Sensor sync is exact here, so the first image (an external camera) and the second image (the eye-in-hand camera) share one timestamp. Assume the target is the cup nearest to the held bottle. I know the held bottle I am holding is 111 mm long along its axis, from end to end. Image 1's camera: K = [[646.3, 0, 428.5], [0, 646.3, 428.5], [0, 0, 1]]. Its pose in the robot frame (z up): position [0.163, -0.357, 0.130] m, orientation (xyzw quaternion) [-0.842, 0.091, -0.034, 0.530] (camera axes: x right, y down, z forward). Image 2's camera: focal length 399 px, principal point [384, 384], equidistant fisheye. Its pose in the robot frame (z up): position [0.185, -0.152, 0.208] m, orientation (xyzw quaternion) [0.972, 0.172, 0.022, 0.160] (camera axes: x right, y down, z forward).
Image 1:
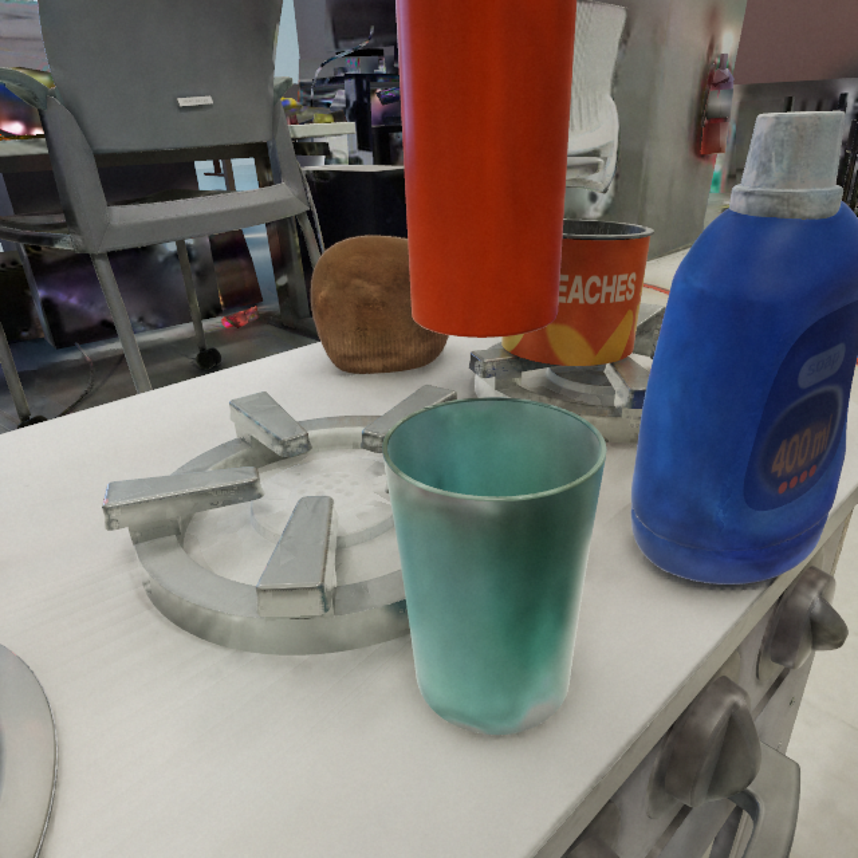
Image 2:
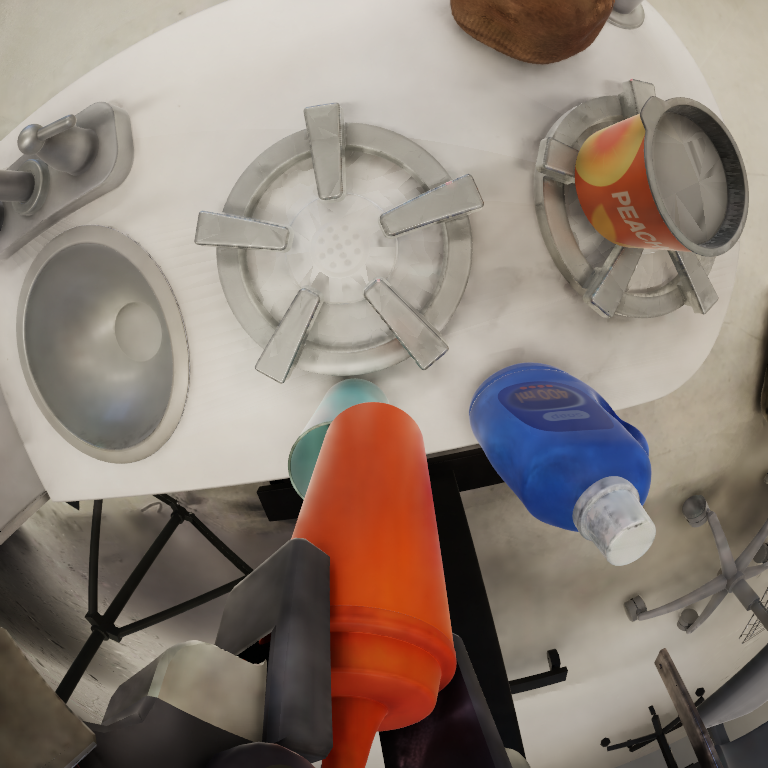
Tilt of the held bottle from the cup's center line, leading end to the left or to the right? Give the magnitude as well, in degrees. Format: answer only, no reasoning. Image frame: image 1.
0°

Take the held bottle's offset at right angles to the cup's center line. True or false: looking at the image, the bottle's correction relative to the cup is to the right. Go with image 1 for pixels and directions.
True

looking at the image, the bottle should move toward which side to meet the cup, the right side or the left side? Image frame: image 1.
the right side

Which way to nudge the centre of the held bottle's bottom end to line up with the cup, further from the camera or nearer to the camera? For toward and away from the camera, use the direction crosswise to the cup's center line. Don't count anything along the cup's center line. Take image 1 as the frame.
Nearer

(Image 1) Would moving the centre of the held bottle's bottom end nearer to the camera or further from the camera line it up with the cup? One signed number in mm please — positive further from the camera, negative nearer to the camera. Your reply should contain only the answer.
-26.4

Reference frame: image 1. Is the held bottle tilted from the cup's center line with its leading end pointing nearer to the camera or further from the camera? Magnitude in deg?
Further, 1°
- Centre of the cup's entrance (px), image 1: [492, 440]
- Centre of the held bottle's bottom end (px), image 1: [484, 315]
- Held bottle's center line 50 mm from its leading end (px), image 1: [485, 73]
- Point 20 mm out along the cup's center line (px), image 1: [492, 350]
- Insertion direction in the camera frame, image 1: [0.04, 0.90, 0.44]
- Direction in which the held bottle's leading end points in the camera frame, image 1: [0.03, 0.89, 0.45]
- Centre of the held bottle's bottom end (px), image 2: [374, 446]
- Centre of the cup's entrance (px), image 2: [343, 472]
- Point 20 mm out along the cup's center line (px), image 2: [337, 500]
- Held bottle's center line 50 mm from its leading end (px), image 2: [365, 547]
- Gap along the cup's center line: 19.6 mm
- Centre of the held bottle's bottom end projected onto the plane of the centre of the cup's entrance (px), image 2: [376, 423]
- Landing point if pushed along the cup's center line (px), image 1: [484, 392]

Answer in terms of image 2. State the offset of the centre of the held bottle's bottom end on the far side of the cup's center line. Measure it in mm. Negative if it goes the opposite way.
-24.4

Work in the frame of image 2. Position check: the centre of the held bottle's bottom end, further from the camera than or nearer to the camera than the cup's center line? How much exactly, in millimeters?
Nearer, 24.4 mm
